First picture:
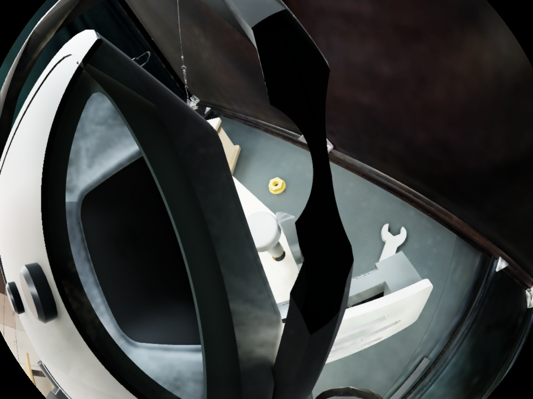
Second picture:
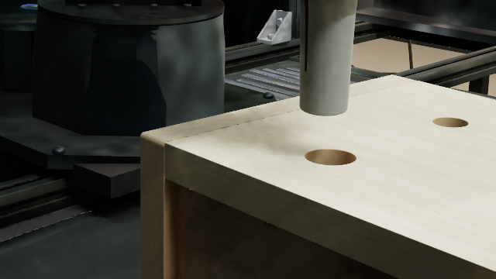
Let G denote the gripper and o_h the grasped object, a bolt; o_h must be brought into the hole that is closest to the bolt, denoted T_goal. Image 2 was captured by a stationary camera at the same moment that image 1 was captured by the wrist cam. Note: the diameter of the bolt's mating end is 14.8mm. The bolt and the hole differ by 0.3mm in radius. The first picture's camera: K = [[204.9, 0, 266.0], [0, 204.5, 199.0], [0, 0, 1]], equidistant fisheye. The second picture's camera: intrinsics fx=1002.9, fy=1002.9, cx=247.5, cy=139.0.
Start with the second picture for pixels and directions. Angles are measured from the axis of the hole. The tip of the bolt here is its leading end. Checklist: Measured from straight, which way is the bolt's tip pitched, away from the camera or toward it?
The tip is pitched 4.7° away from the camera.

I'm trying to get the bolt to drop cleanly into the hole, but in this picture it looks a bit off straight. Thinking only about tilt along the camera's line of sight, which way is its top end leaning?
Toward the camera

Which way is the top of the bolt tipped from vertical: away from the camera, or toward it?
toward

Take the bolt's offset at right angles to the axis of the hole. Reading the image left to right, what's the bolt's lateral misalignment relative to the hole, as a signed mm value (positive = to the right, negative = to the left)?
-2.7 mm
